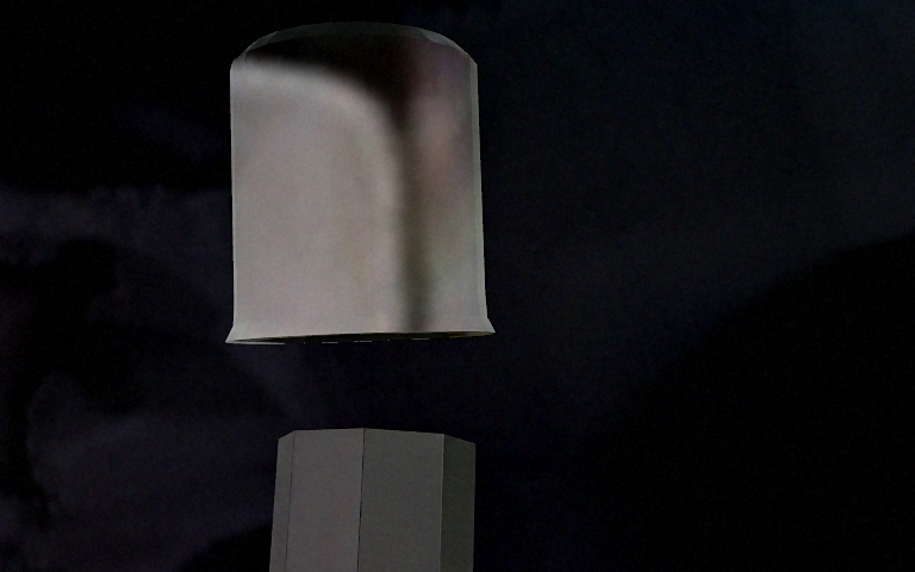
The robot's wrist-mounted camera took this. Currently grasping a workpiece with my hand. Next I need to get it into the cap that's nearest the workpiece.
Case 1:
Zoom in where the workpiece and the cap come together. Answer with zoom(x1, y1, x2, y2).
zoom(110, 112, 570, 572)
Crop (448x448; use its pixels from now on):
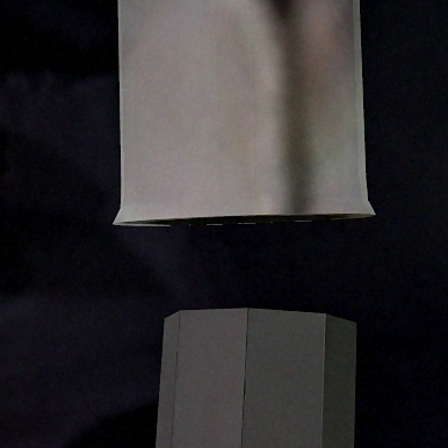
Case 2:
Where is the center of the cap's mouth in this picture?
(246, 220)
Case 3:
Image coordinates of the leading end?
(260, 319)
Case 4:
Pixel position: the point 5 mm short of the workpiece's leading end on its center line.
(258, 375)
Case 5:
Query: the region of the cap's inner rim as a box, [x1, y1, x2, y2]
[140, 214, 348, 224]
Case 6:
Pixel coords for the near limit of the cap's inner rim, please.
(246, 216)
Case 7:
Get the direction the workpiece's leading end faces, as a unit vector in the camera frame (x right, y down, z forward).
[0.02, -0.96, 0.27]
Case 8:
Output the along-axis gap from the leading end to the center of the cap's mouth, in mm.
9.0 mm
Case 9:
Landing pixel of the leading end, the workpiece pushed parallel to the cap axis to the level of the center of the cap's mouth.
(257, 219)
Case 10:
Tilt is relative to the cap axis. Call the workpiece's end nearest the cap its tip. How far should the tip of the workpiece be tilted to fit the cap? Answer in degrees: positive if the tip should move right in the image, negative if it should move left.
-4°
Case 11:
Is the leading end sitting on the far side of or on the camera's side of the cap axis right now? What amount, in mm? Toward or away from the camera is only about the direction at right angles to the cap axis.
Hard to tell from this view: somewhere between 5.0 mm to the camera's side and 8.0 mm to the far side. I'd look again from closer, or from another side.
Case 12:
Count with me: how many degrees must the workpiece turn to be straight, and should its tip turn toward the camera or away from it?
11 degrees, toward the camera.
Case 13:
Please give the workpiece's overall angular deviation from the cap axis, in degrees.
12 degrees
